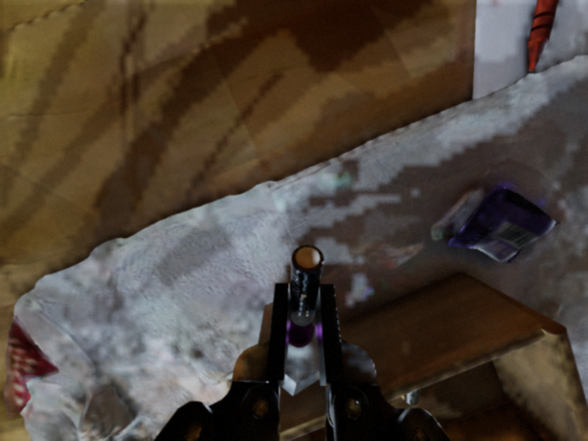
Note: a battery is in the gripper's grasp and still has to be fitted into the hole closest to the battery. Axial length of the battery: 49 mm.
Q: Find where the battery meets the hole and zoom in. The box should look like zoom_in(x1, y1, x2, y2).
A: zoom_in(230, 250, 360, 380)
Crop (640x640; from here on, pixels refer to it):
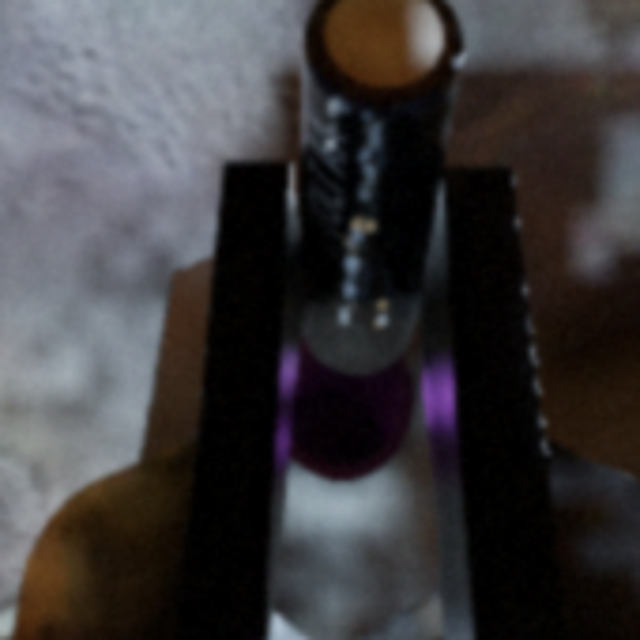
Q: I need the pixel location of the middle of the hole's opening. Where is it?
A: (339, 391)
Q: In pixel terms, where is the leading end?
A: (356, 315)
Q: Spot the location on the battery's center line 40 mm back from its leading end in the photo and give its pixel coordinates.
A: (392, 108)
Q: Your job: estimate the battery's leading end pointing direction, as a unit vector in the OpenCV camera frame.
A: [-0.05, 0.75, 0.66]
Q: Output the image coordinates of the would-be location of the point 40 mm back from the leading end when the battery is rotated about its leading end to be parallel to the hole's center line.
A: (399, 102)
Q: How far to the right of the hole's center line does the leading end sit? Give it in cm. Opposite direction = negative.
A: +0.01
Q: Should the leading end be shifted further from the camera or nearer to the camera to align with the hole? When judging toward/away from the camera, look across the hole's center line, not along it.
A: nearer
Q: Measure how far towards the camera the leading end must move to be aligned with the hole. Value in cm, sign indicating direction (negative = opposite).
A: +0.18
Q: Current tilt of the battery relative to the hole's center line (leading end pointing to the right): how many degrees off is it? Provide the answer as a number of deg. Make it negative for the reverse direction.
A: +1
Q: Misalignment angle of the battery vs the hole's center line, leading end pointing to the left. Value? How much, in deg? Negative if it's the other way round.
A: -1
